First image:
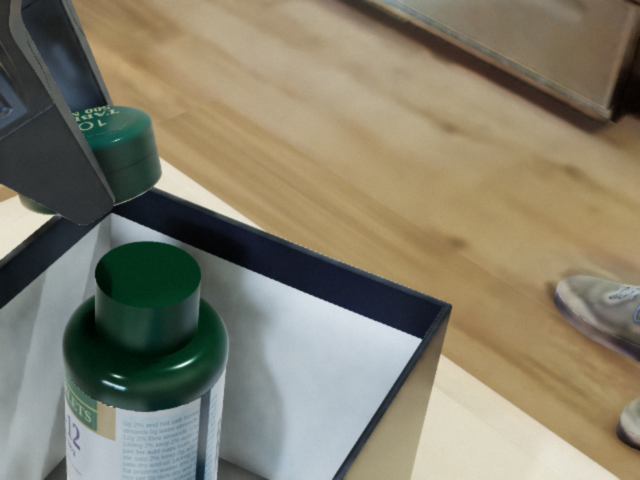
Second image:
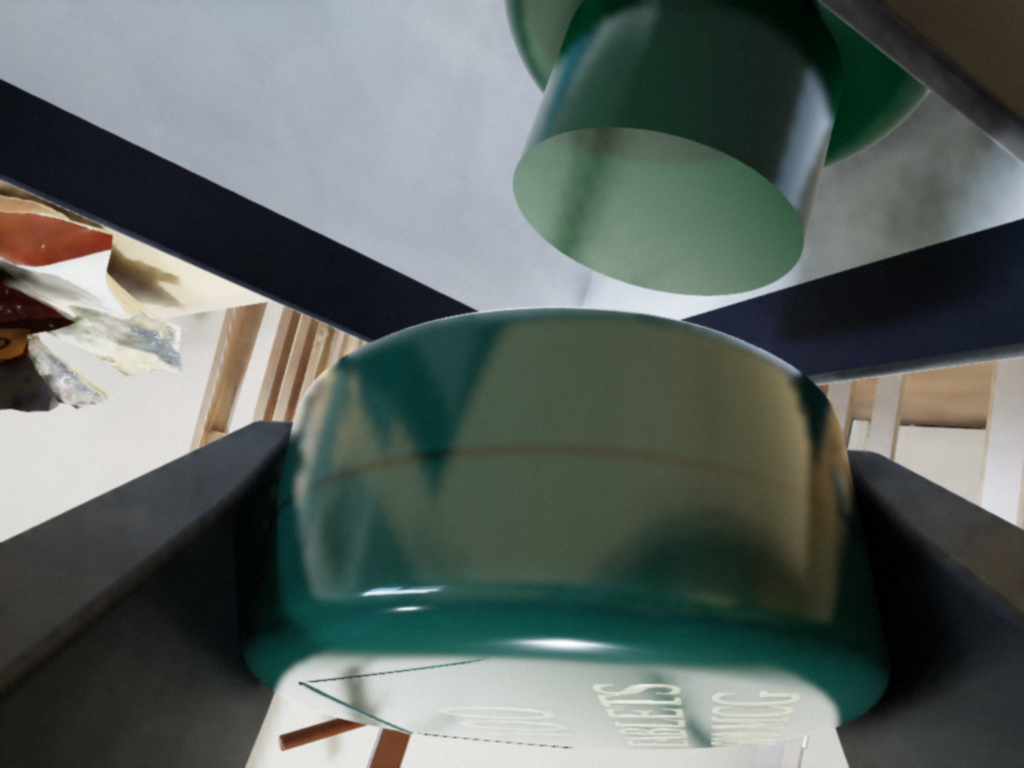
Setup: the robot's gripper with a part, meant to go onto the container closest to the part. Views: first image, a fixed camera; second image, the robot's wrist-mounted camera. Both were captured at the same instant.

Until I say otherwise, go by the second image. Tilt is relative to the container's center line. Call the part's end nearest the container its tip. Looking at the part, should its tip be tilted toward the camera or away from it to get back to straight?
toward
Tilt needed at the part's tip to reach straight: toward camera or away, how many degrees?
Toward, 15°
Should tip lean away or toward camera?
toward
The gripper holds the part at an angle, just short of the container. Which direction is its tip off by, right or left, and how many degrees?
Left, 15 degrees
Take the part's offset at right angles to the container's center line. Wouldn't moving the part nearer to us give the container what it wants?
No
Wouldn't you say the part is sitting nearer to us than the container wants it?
Yes
